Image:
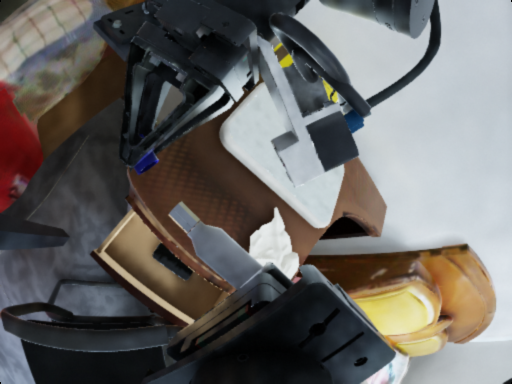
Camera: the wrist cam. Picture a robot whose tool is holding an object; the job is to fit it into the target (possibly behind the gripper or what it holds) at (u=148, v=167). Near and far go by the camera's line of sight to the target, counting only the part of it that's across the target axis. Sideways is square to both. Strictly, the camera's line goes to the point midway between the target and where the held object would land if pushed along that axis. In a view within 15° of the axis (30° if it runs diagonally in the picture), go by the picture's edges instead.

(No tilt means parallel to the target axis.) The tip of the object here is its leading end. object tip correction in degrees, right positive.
10
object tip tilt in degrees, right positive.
-10
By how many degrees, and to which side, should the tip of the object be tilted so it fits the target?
10° to the right
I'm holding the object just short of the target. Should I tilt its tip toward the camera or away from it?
Toward the camera.
